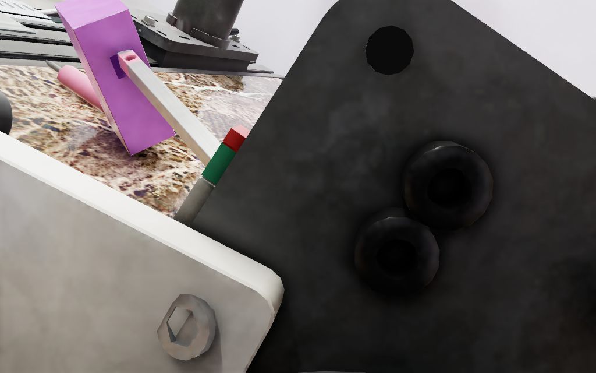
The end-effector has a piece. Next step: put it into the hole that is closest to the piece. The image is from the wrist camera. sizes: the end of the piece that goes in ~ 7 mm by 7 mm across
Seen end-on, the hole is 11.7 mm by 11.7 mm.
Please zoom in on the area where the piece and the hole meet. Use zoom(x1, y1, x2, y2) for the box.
zoom(60, 0, 160, 100)
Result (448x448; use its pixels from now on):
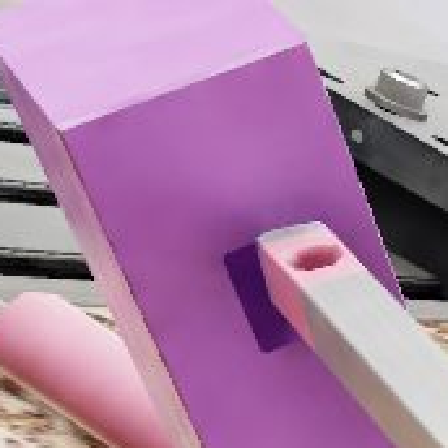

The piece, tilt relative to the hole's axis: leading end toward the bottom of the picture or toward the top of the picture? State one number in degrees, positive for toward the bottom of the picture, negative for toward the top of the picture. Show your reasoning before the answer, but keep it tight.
Leading end at (278, 241)
30 mm back along its center line: (377, 351)
If it were straight, that would be at (374, 350)
The difference has a component of 1.4 px toward the bottom of the picture
At about 9.95 px/mm, that's 1.4 / 9.95 = 0.1 mm
Its rear end leans asin(0.1 / 30) = 0° that way
So: 0

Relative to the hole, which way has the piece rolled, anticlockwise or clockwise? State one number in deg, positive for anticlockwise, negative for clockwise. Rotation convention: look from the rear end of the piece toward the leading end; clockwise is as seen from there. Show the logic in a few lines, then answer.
Across its leading end, its midline runs from (260, 246) to (295, 237)
Matched to the hole, that would run from (261, 248) to (295, 235)
So it's rolled about 7° clockwise
So: -7

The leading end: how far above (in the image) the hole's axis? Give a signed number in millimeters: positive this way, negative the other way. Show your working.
Leading end at (278, 241), hole at (295, 285)
Gap along the axis ≈ 0.4 mm
Pushed straight in, it lands at (277, 240)
Its miss has a component of 47.7 px toward the top of the picture
Scale that way ≈ 9.3 px/mm
Offset = 47.7 / 9.3 = 5.1 mm
So: 5.1
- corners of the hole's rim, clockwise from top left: (220, 255), (327, 214), (366, 313), (262, 355)
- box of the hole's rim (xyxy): [220, 214, 366, 355]
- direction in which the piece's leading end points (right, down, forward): [-0.54, -0.51, 0.67]
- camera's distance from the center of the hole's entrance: 26.4 cm
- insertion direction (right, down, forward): [-0.53, -0.51, 0.68]
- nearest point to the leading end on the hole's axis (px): (296, 286)
